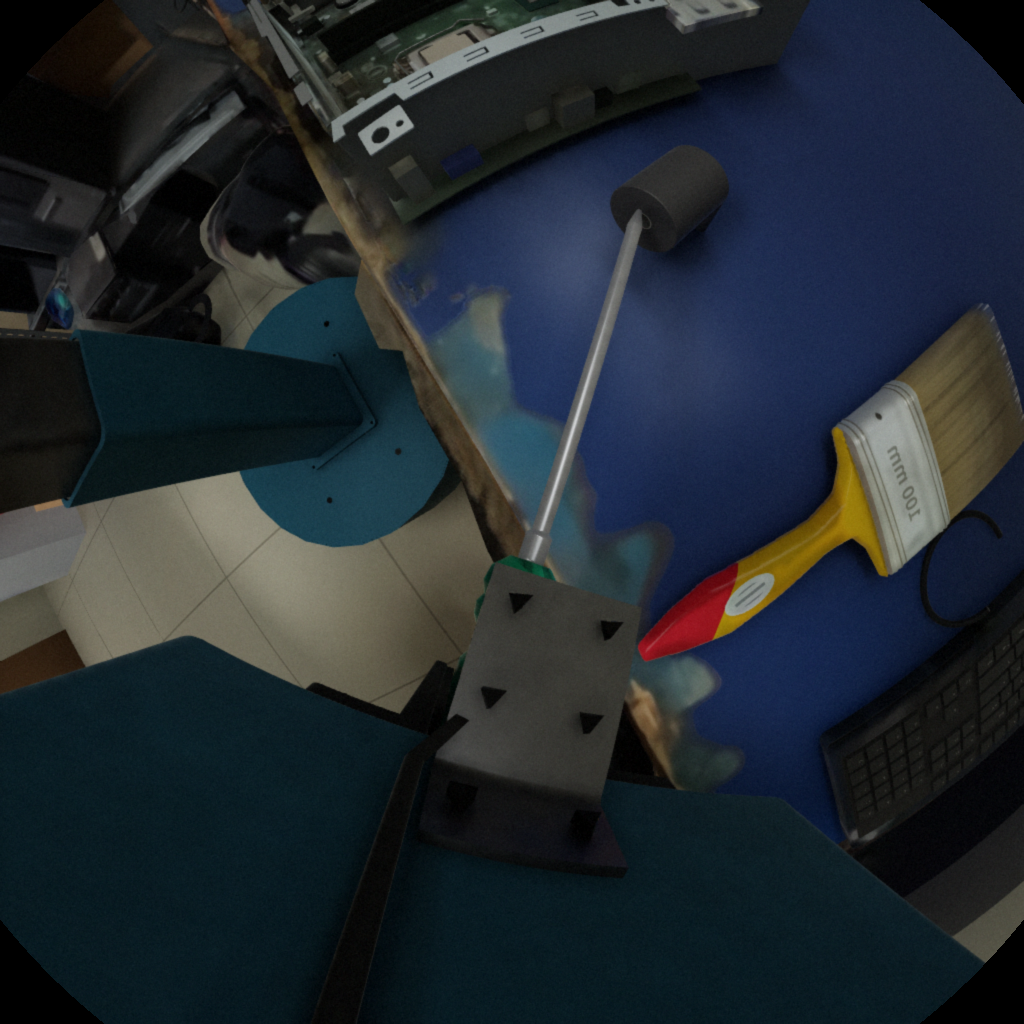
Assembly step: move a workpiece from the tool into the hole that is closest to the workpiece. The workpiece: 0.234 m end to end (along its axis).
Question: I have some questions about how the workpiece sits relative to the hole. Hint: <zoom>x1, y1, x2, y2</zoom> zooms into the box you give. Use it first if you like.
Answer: <zoom>580, 180, 680, 280</zoom>
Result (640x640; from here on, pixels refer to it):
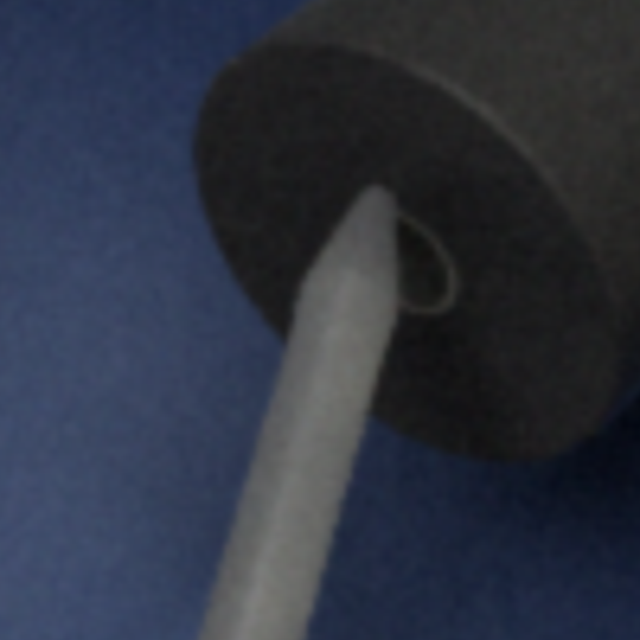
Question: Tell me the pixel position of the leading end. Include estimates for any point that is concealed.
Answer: (380, 193)
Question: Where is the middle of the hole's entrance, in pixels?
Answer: (399, 258)
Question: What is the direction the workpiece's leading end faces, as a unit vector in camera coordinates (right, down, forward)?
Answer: [0.32, -0.94, 0.06]
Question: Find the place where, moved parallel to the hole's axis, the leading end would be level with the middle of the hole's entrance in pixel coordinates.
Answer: (401, 176)
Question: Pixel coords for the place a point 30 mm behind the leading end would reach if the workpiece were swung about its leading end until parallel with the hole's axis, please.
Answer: (103, 423)
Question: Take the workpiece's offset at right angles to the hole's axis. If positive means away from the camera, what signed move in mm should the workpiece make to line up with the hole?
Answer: +6.6 mm
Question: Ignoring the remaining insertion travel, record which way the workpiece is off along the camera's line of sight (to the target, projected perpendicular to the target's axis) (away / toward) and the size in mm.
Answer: Toward, 6.6 mm
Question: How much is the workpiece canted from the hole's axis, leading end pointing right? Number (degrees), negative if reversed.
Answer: -22
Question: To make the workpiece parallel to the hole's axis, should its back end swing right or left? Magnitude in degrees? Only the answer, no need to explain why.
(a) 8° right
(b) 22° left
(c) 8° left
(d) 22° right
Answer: b
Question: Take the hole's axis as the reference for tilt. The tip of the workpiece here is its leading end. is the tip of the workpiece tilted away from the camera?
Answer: yes
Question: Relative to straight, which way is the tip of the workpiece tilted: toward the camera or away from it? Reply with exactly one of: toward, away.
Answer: away
